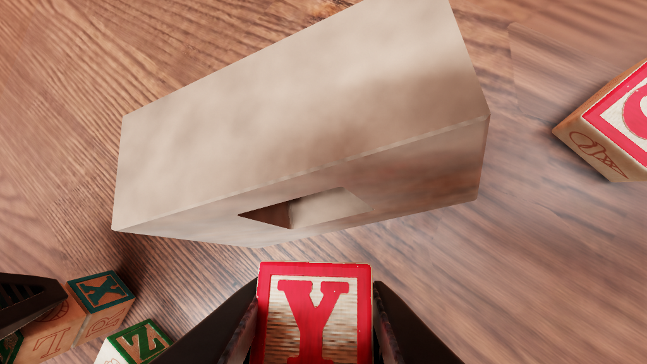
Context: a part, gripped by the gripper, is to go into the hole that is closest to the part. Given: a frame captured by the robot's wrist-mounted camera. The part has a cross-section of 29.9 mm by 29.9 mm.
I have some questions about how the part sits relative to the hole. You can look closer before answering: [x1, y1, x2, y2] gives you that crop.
[130, 94, 400, 364]
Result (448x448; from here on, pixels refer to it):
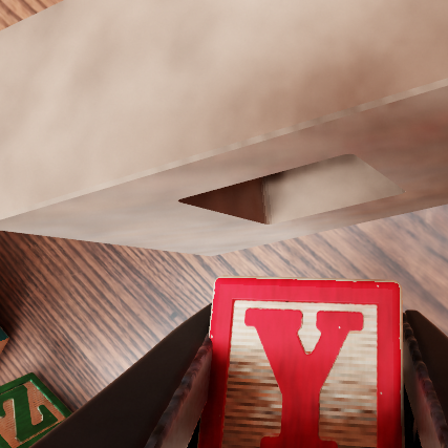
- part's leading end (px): [317, 283]
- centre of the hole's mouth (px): [301, 196]
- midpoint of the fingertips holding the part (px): [317, 360]
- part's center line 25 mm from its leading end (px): [311, 438]
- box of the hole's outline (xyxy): [173, 152, 407, 225]
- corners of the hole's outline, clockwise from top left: [173, 200], [351, 152], [407, 192], [268, 225]
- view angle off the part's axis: 86 degrees
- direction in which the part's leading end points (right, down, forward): [0.04, -0.94, 0.33]
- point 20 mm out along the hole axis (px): [316, 314]
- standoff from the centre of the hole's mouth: 14.5 mm
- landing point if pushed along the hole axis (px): [307, 206]

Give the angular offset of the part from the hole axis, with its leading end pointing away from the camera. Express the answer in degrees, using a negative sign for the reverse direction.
-1

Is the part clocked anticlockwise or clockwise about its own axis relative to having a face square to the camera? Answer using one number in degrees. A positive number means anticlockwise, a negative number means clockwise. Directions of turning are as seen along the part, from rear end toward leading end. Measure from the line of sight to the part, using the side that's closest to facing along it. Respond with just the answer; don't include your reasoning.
8

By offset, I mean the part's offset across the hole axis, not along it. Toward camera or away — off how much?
8.4 mm away from the camera.

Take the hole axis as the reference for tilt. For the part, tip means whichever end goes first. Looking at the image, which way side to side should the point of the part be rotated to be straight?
Left

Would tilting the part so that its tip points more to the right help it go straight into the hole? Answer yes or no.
no

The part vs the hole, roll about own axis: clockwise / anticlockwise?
clockwise

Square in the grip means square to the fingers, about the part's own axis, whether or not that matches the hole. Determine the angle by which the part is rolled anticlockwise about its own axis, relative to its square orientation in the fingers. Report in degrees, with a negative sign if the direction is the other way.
6

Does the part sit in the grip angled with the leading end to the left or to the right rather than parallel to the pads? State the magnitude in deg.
0 degrees

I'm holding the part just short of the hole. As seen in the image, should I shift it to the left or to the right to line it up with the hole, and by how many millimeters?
To the left, 0.9 mm

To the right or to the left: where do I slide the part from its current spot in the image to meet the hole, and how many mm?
To the left, 0.9 mm
